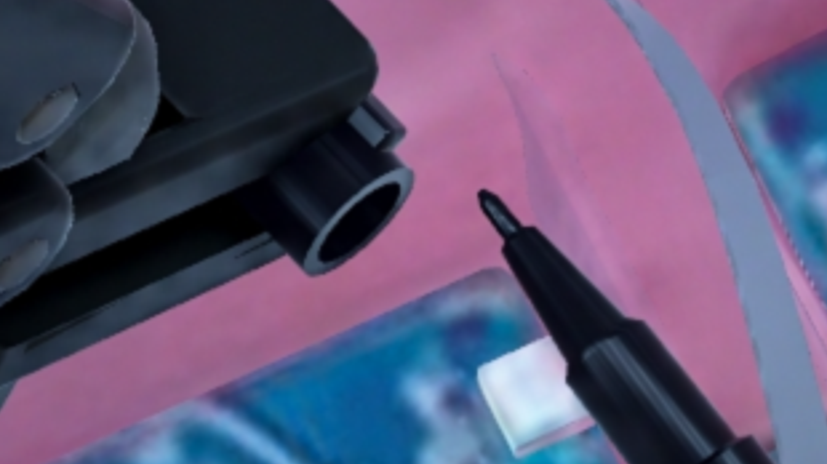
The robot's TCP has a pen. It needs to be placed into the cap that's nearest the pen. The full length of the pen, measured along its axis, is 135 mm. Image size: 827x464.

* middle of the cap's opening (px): (358, 221)
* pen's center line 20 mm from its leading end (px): (646, 405)

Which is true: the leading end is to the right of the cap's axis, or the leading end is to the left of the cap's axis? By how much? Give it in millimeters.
right, 8.1 mm

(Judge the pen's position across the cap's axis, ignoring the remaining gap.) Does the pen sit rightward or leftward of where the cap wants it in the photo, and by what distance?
Rightward, 8.1 mm

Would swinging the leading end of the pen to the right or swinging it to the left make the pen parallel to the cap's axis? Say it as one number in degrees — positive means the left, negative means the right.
6

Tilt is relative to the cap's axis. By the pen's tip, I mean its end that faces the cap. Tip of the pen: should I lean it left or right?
Left.
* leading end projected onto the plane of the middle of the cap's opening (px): (443, 152)
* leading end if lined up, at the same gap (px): (394, 260)
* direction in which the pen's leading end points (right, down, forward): [-0.61, -0.79, 0.10]
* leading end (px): (480, 190)

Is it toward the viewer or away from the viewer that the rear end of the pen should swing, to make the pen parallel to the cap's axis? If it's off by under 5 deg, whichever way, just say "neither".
toward
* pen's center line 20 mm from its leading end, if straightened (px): (661, 381)
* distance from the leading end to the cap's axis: 8.3 mm
